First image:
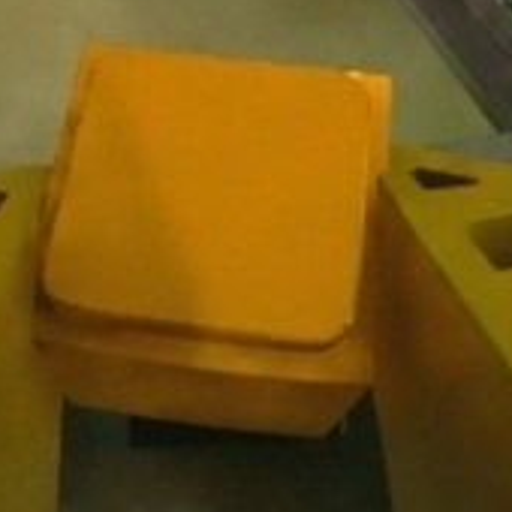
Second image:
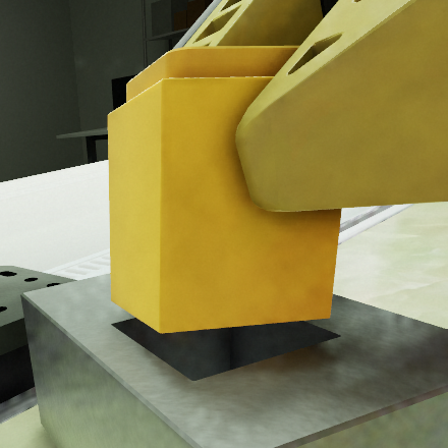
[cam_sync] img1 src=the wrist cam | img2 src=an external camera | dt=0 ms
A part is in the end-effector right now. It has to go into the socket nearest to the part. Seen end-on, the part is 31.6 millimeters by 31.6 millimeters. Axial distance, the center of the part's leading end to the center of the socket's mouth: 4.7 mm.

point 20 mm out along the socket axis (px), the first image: (194, 274)
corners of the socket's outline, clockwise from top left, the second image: (110, 324), (231, 292), (342, 336), (193, 381)
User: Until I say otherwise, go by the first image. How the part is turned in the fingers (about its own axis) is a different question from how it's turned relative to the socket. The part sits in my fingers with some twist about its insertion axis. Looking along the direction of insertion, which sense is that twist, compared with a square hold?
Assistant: Clockwise
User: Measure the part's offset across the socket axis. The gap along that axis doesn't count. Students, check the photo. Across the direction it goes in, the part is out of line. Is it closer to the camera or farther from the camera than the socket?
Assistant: Farther
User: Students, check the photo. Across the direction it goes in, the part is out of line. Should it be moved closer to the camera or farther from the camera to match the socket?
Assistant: Closer
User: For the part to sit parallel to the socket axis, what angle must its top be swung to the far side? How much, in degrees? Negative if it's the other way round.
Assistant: +8
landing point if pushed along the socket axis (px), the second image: (207, 330)
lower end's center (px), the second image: (207, 308)
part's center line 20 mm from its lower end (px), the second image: (211, 204)
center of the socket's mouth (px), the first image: (214, 331)
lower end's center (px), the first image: (215, 308)
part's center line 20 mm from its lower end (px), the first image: (215, 263)
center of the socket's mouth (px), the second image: (215, 329)
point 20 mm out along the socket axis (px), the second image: (216, 231)
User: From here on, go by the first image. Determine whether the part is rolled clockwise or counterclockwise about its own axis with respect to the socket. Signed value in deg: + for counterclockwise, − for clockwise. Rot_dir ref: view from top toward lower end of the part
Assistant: -10
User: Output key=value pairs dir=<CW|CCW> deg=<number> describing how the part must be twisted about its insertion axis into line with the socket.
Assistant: dir=CCW deg=10
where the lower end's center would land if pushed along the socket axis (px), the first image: (219, 321)
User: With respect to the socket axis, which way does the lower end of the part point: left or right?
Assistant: left
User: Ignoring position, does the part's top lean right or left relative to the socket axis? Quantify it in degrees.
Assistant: 4° right
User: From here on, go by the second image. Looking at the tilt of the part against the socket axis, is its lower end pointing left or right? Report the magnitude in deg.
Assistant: 2° left
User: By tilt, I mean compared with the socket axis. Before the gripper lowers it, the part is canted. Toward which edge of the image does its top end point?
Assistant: Right
